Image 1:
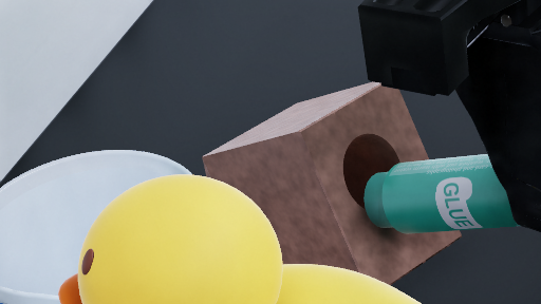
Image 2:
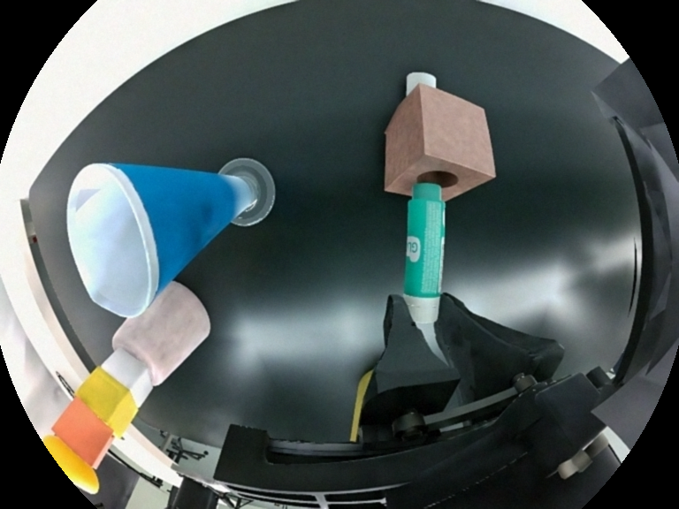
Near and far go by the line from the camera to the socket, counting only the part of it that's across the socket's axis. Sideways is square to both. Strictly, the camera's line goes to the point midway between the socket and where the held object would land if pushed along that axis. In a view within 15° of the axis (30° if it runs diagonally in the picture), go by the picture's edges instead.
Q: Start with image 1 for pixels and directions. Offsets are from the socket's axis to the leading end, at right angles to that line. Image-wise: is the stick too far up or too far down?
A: Too far down
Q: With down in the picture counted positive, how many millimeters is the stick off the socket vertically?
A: 8 mm
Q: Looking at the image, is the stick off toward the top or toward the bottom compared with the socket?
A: It's off toward the bottom of the image.
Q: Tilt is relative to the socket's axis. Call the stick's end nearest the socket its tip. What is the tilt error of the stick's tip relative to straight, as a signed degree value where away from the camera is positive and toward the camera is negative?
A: -5°
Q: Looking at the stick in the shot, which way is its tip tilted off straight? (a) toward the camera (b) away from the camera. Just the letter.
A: a
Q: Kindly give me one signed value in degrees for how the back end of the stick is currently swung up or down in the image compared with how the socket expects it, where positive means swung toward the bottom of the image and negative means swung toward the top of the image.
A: +6°
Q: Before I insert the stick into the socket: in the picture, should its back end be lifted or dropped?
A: Lifted
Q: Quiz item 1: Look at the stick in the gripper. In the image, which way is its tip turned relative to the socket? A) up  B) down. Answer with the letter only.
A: A
